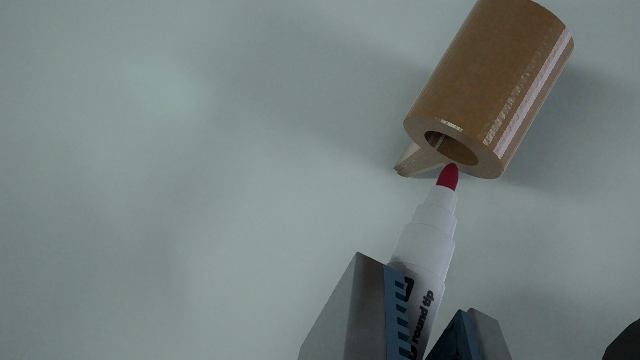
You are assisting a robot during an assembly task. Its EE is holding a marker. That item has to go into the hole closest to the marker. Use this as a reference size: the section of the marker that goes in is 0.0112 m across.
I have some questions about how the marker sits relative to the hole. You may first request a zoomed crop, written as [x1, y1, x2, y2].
[310, 70, 560, 320]
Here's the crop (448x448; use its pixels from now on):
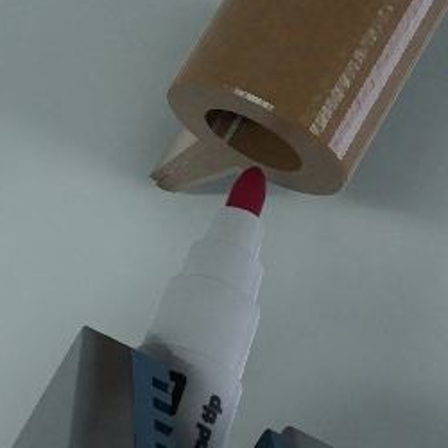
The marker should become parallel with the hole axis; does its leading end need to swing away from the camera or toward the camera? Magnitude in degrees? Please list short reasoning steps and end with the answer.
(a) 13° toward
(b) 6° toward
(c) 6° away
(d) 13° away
If it were straight, the marker would be seen about 72° from end-on
It's seen about 59° from end-on
Its back end leans 72 - 59 = 13° toward the camera, so its leading end points away from the camera
So: a
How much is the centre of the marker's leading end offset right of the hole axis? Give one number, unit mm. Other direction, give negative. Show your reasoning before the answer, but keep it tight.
Leading end at (257, 168), hole at (252, 140)
Gap along the axis ≈ 2.8 mm
Pushed straight in, it lands at (268, 149)
Its miss has a component of 18.0 px right
Scale that way ≈ 8.53 px/mm
Offset = 18.0 / 8.53 = 2.1 mm
So: 2.1
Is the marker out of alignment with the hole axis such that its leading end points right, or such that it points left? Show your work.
Leading end at (257, 168)
30 mm back along its center line: (178, 396)
If it were straight, that would be at (127, 387)
The difference has a component of 47.2 px right
At about 9.22 px/mm, that's 47.2 / 9.22 = 5.1 mm
Its back end leans asin(5.1 / 30) = 10° that way, so its leading end points left
So: left
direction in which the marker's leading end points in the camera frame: [0.37, -0.83, 0.43]
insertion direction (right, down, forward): [0.53, -0.83, 0.19]
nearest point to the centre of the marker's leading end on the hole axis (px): (241, 160)
